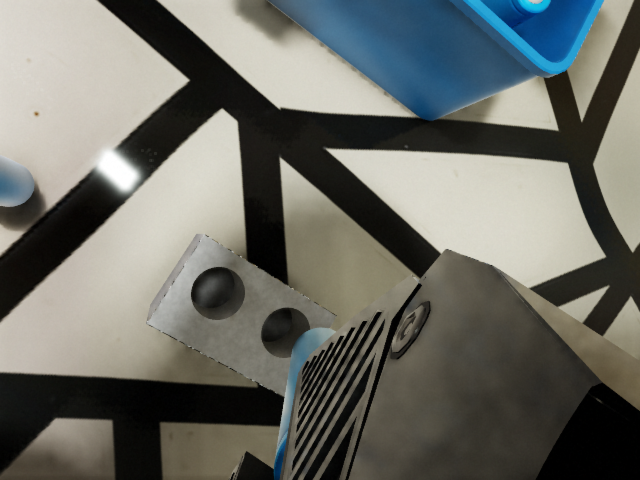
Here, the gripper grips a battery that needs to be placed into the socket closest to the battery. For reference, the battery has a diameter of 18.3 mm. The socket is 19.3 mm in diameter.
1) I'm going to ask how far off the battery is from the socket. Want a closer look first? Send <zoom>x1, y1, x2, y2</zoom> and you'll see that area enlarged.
<zoom>240, 280, 370, 410</zoom>
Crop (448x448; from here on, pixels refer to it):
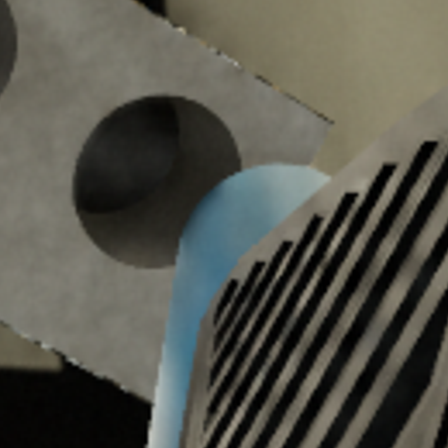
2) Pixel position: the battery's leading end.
(279, 262)
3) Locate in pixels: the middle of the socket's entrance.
(159, 181)
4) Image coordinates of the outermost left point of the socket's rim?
(72, 187)
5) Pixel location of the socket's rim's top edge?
(158, 94)
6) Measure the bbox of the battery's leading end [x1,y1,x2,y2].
[178, 162, 380, 361]
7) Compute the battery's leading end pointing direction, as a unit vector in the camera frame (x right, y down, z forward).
[-0.02, -0.05, 1.00]
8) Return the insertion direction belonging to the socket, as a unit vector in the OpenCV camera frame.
[-0.32, -0.01, 0.95]
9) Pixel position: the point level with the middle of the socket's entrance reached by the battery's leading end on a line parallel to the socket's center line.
(177, 181)
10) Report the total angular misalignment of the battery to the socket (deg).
17.6°
